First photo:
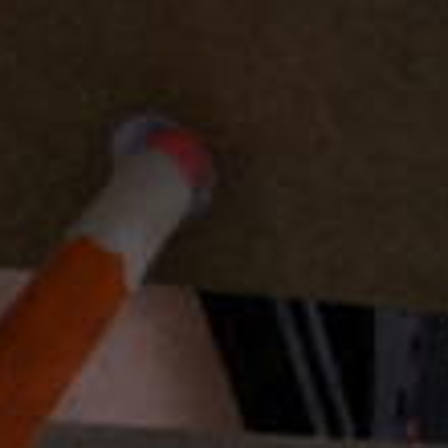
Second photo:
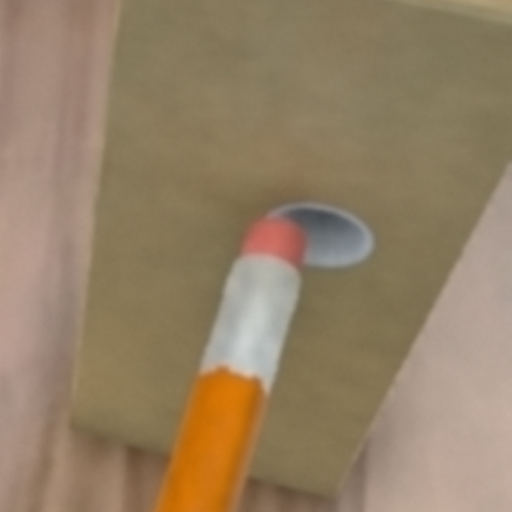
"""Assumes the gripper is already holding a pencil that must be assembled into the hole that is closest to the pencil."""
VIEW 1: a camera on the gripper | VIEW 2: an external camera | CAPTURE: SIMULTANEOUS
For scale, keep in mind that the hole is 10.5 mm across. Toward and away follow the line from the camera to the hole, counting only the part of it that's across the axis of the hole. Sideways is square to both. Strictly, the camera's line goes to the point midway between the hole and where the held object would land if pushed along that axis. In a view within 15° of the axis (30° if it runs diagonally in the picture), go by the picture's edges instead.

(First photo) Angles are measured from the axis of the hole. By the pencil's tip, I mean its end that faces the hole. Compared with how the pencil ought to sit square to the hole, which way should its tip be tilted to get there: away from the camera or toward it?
Toward it
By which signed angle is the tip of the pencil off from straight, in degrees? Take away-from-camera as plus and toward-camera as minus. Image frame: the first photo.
+3°
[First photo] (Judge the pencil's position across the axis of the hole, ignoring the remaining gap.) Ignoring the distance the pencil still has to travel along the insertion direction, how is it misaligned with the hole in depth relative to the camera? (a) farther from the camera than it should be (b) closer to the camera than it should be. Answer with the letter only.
b
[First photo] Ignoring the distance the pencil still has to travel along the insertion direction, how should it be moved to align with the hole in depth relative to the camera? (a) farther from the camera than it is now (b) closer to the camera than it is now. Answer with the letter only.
a
